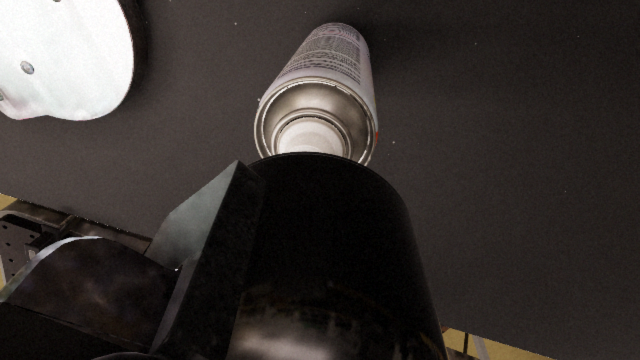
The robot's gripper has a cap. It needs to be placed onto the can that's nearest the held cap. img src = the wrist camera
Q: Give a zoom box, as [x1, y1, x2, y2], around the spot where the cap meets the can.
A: [130, 70, 420, 360]
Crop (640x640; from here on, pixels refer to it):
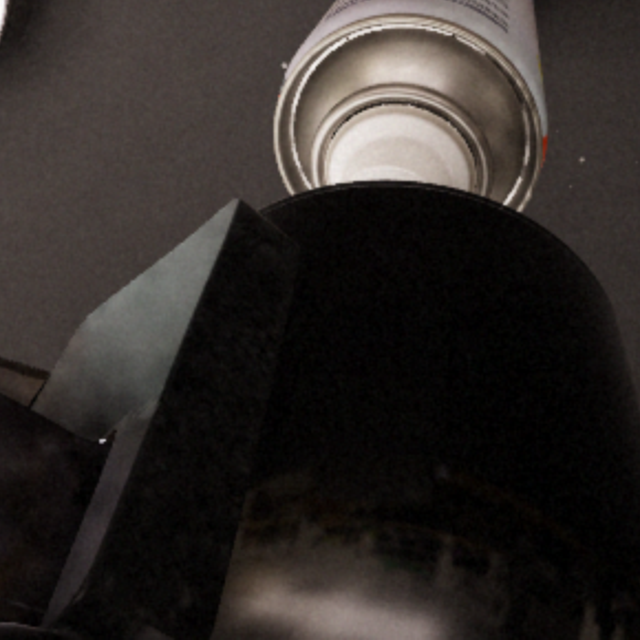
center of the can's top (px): (389, 216)
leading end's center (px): (395, 378)
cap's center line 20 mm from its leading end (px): (380, 524)
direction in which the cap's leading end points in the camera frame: [0.04, -0.54, 0.84]
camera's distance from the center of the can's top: 11.5 cm
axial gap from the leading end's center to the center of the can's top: 35.3 mm
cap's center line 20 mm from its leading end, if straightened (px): (368, 524)
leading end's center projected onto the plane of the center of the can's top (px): (423, 223)

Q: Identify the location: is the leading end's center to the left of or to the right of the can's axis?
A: right
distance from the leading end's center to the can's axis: 5.5 mm
